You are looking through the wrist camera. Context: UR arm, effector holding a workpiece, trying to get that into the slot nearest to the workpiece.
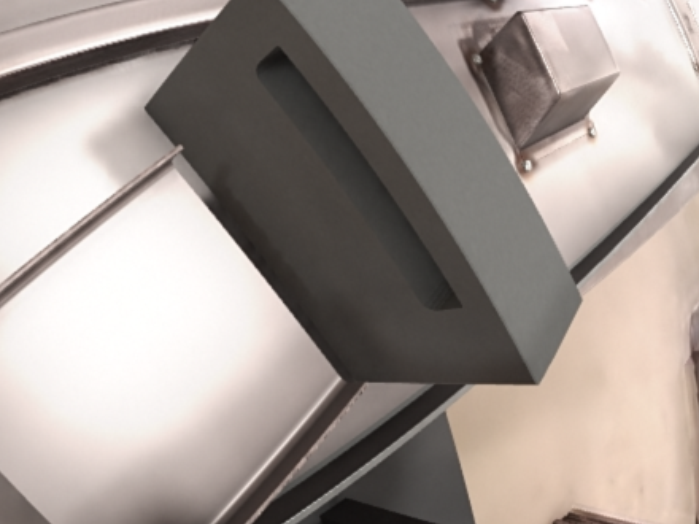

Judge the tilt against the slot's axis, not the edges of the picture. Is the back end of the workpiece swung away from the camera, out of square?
No

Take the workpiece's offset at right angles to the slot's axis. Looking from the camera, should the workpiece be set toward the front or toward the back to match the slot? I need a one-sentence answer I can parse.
It should be set toward the front.

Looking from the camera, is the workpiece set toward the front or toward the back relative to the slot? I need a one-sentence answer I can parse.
It is set toward the back.

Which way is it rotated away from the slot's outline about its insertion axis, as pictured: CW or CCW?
CCW
